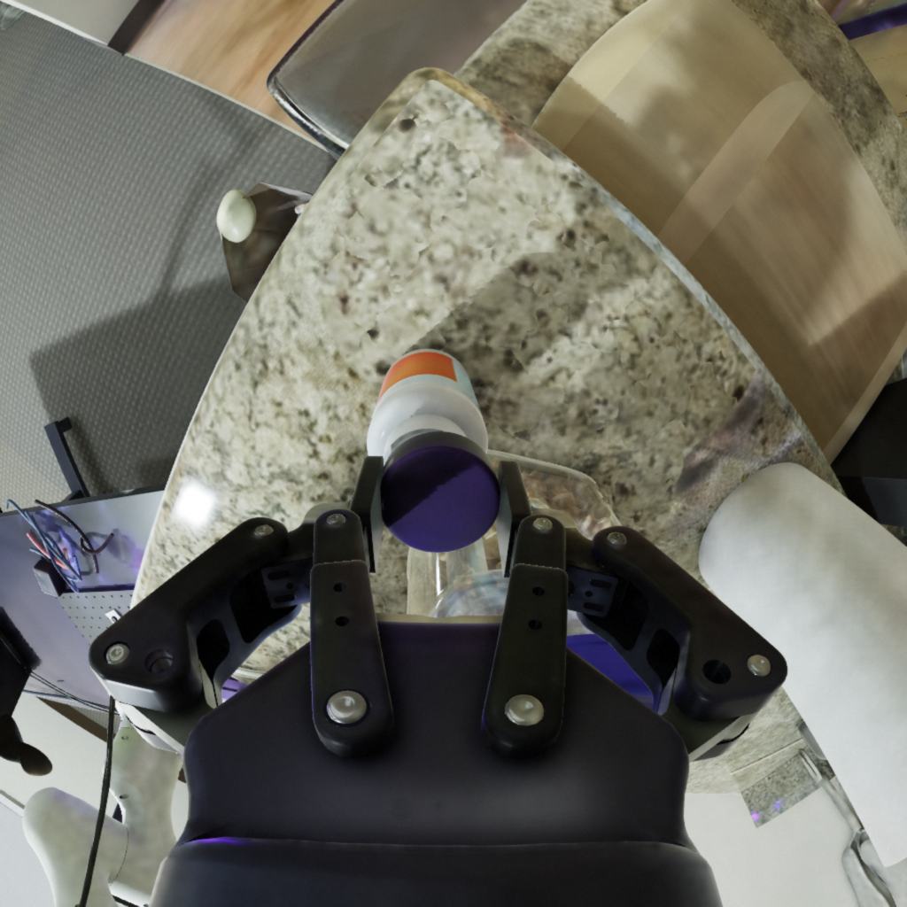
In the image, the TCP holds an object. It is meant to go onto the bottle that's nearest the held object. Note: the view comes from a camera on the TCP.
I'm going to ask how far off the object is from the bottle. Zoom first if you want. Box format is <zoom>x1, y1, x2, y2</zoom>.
<zoom>350, 390, 560, 600</zoom>
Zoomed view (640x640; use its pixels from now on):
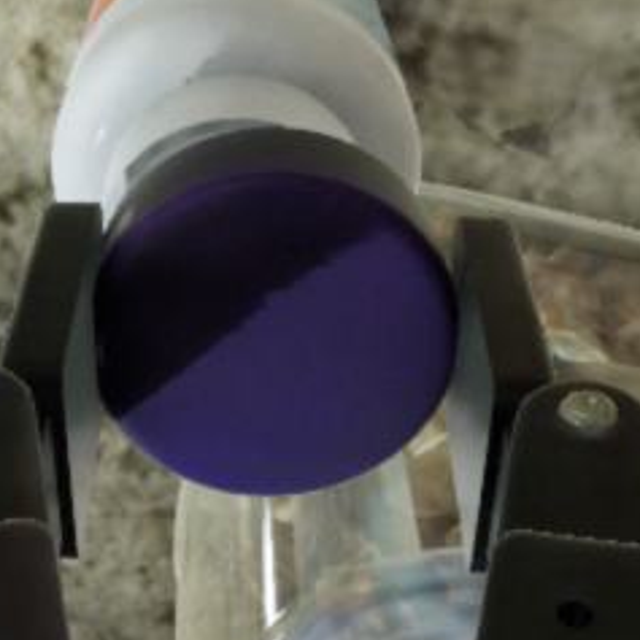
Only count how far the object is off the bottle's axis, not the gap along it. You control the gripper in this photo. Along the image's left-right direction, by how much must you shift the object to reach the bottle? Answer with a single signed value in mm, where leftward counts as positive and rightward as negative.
+3.7 mm
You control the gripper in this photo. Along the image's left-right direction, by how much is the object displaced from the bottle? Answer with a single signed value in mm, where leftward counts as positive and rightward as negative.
-3.7 mm
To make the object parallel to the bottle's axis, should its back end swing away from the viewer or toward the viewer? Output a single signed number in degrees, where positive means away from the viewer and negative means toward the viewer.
0
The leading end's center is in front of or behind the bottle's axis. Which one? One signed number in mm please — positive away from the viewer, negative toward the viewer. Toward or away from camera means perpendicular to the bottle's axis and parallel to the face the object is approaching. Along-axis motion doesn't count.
0.1
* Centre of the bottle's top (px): x=237, y=249
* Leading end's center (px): x=269, y=286
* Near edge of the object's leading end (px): x=266, y=124
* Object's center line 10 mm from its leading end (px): x=273, y=330
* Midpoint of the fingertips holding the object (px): x=275, y=281
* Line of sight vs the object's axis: 29°
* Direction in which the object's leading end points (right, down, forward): [-0.07, -0.42, 0.91]
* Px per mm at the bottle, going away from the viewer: 7.4
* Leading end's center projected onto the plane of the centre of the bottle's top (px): x=267, y=249
